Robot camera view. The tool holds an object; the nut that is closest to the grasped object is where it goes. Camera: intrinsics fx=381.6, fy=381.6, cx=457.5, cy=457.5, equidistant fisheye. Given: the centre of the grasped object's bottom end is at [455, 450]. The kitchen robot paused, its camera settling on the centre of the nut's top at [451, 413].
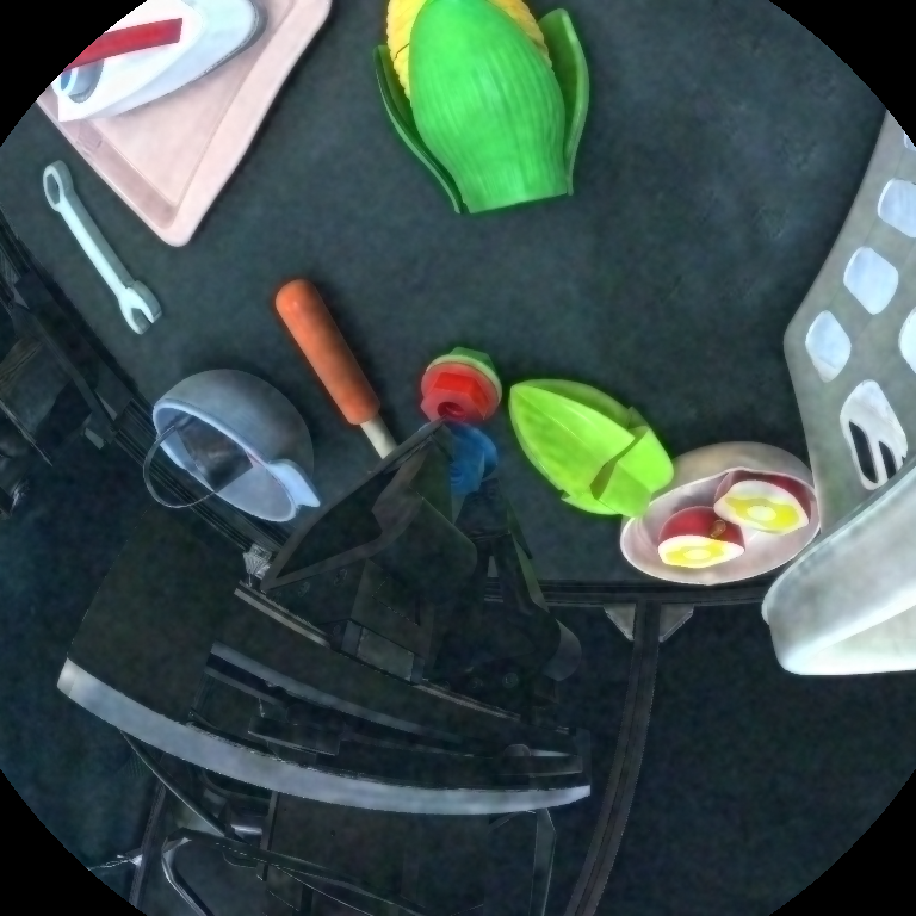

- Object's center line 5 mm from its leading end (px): [452, 459]
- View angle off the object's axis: 49.1 degrees
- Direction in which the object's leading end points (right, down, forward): [0.25, -0.73, 0.64]
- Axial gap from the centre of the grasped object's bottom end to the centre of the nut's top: 13.0 mm
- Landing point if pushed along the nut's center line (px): [464, 427]
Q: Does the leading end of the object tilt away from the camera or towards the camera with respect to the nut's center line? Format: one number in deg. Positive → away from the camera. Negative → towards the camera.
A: 4.2
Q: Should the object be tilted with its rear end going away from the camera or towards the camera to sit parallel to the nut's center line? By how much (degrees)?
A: 4.2 degrees away
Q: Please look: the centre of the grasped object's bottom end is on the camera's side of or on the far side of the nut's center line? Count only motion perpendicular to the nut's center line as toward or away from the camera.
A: Far side
